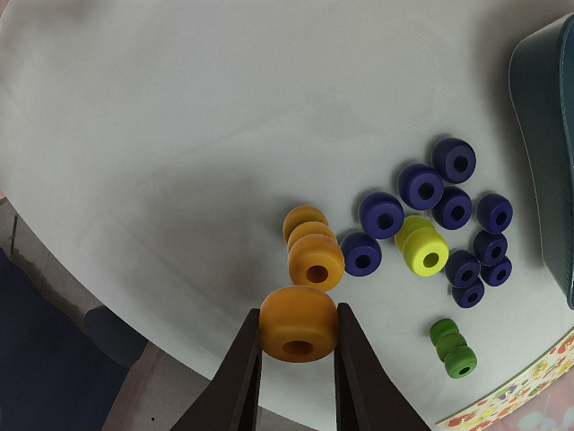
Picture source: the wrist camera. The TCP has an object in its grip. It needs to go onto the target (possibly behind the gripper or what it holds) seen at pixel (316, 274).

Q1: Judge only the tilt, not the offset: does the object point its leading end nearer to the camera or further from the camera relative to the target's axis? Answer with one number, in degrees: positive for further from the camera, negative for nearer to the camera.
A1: -10
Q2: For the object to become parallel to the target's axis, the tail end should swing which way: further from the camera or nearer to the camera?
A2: Nearer
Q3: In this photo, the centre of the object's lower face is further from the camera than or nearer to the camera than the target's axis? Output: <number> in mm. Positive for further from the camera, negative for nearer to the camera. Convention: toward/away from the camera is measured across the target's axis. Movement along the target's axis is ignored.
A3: -8.6
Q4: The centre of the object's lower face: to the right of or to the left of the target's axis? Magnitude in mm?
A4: Left, 8.2 mm
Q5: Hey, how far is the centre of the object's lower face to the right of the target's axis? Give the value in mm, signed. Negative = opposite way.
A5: -8.2
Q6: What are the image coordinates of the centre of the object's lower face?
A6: [298, 305]
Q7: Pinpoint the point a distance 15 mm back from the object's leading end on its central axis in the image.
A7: [298, 339]
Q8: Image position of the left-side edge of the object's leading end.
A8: [264, 305]
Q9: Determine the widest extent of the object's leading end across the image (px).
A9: 69 px
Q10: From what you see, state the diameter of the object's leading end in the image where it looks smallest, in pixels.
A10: 42 px
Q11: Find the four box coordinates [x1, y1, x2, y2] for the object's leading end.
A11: [263, 282, 333, 324]
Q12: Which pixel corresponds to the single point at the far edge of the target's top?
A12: [317, 294]
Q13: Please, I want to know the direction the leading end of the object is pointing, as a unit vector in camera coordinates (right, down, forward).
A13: [0.04, -0.56, 0.83]
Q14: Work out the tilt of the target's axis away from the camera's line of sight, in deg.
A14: 37°
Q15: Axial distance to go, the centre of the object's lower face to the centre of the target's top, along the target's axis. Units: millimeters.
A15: 30.0 mm
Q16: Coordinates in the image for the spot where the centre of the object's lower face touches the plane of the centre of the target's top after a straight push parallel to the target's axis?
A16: [298, 260]
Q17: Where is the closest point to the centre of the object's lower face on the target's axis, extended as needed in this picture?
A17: [320, 320]
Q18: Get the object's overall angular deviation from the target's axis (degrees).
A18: 10°
